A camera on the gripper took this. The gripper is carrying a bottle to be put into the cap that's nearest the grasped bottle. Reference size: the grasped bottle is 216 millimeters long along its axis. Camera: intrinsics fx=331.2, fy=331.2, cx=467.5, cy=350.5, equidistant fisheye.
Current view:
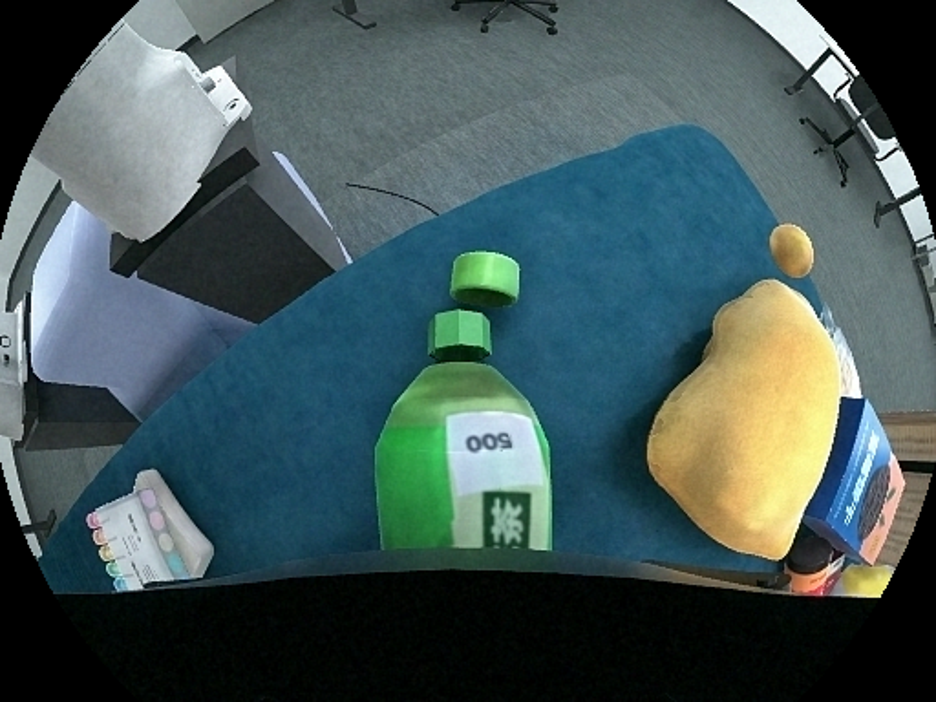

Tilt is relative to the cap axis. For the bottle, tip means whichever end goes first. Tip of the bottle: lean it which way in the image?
Right
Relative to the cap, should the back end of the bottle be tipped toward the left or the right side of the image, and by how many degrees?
Toward the left side, 7 degrees
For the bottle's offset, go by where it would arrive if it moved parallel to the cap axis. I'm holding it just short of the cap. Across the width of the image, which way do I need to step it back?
To the right.
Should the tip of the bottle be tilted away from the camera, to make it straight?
No
